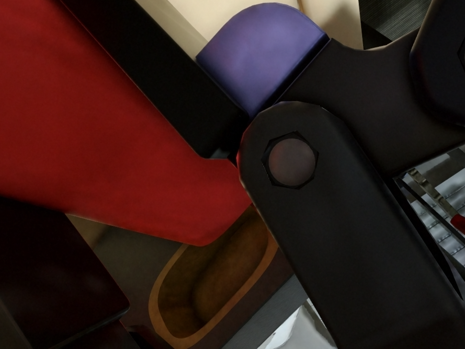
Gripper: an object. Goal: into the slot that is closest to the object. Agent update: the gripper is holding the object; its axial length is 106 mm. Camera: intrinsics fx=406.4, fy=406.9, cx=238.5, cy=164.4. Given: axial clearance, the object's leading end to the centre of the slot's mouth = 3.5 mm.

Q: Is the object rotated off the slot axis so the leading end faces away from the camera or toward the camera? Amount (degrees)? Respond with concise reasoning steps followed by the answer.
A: If it were straight, the object would be seen about 39° from end-on
It's seen about 45° from end-on
Its tail end leans 45 - 39 = 6° away from the camera, so its leading end points toward the camera
Final answer: toward, 6°
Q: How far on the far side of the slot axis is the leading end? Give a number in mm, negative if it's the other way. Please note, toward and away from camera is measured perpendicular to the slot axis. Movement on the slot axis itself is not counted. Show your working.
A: Leading end at [235, 178], slot at [208, 270]
Gap along the axis ≈ 3.5 mm
Pushed straight in, it lands at [243, 181]
Its miss has a component of 18.9 px toward the camera
Scale that way ≈ 2.86 px/mm
Offset = 18.9 / 2.86 = 6.6 mm
Final answer: -6.6
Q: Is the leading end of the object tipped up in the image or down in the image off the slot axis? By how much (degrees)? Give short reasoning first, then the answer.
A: Leading end at [235, 178]
50 mm back along its center line: [52, 101]
If it were straight, that would be at [58, 120]
The difference has a component of 20.9 px up in the image
At about 5.65 px/mm, that's 20.9 / 5.65 = 3.7 mm
Its tail end leans asin(3.7 / 50) = 4° that way, so its leading end points down in the image
Final answer: down, 4°
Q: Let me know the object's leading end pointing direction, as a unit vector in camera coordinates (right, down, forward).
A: [0.65, 0.30, 0.70]
